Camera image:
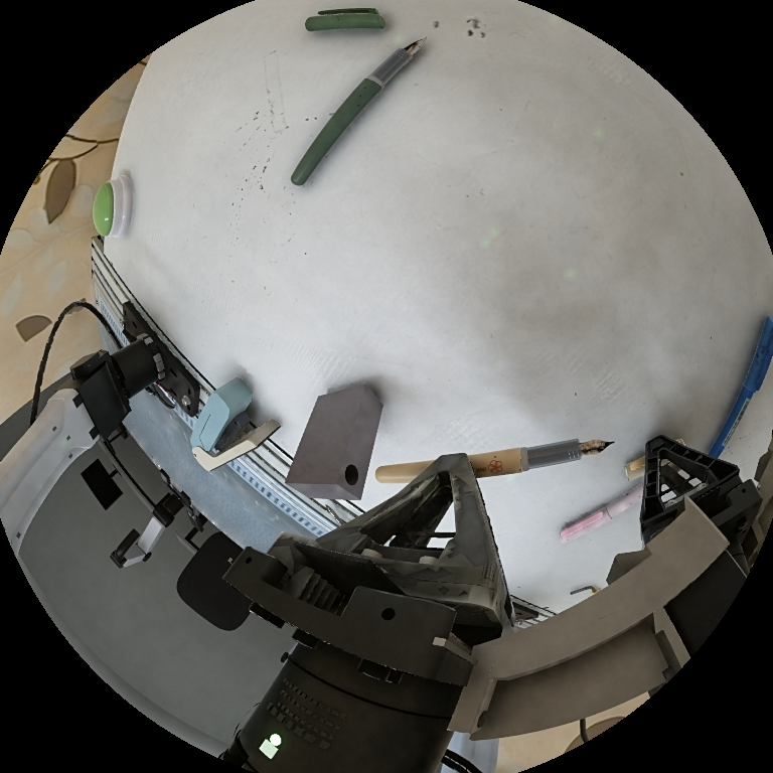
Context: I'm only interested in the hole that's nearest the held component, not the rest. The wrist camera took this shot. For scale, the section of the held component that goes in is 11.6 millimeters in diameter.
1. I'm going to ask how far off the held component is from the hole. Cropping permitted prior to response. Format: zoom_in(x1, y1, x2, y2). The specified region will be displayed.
zoom_in(330, 430, 440, 540)
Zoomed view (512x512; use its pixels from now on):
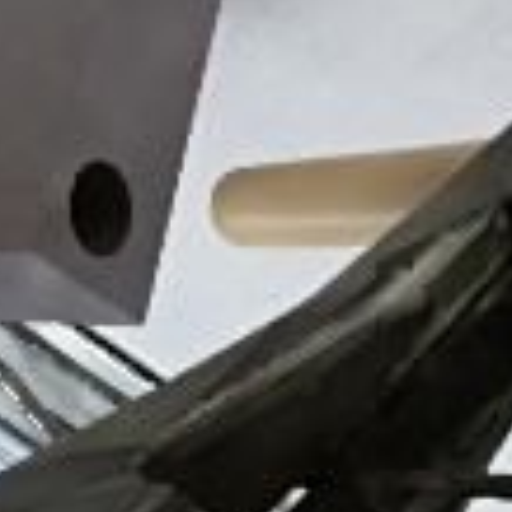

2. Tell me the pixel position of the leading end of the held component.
(218, 209)

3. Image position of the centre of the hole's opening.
(101, 208)

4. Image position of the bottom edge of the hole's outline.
(103, 258)

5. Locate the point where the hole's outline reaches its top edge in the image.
(99, 159)

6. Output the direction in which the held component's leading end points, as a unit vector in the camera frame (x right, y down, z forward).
[-0.85, 0.21, 0.48]

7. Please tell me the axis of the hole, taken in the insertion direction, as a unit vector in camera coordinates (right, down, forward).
[-0.85, 0.21, 0.48]

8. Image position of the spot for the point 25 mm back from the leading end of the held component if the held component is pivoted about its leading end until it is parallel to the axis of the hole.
(401, 197)

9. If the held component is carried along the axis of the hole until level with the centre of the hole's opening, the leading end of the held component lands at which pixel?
(143, 212)

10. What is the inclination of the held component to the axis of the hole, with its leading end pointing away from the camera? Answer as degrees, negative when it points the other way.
0

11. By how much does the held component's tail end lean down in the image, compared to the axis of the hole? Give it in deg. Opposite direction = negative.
0

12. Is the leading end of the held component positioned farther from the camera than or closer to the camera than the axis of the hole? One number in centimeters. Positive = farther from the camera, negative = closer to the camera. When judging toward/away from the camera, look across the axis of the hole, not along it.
0.88

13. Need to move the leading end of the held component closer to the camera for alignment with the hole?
yes

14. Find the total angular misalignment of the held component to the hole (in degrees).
1 degree
